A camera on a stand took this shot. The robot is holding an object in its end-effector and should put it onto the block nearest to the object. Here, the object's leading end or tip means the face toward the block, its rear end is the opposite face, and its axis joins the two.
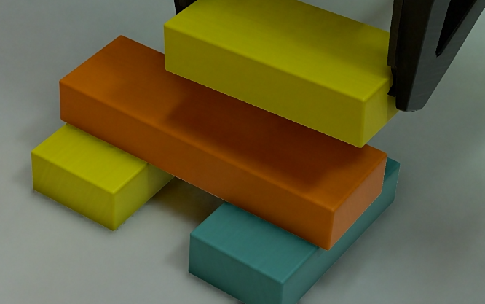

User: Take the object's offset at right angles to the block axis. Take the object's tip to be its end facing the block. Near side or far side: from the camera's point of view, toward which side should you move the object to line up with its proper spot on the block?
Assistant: Far side
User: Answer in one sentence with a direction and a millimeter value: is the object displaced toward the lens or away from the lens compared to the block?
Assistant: It is displaced 9 mm toward the lens.
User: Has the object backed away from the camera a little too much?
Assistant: No
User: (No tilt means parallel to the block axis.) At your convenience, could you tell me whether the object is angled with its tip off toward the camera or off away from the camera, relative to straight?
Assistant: Toward
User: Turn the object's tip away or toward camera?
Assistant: away
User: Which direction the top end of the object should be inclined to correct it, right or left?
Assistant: It should be inclined to the right.
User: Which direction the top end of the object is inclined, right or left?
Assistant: It is inclined to the left.
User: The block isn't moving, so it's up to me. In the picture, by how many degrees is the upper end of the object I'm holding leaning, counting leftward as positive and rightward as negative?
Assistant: 3°
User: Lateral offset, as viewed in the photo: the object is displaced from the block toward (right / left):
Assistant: Right
